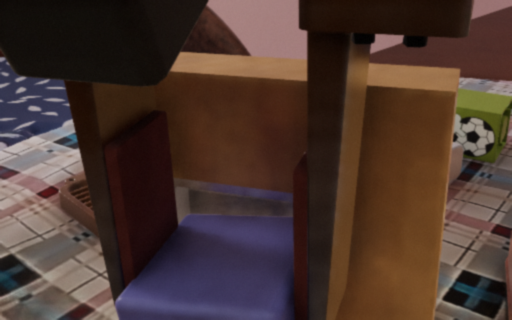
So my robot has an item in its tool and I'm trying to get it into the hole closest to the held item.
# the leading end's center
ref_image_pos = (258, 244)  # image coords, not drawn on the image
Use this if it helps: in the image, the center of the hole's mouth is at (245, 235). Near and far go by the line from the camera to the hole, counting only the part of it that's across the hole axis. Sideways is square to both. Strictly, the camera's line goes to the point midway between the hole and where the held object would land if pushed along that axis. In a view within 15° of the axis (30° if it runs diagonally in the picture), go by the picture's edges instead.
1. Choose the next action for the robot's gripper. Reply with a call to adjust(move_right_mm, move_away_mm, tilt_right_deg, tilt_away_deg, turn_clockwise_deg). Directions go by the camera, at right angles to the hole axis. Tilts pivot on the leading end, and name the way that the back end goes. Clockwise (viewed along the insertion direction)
adjust(-4.0, 3.3, -1, -2, 7)
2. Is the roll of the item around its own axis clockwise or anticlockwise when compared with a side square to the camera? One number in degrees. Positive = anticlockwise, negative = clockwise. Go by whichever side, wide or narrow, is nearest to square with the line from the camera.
35
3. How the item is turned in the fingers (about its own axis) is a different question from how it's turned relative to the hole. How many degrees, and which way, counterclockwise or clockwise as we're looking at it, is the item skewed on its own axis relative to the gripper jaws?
8 degrees counterclockwise
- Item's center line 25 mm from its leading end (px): (222, 302)
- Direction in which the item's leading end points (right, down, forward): [0.33, -0.43, 0.84]
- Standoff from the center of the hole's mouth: 4 mm
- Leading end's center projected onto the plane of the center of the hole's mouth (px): (263, 235)
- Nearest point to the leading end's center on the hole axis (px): (240, 244)
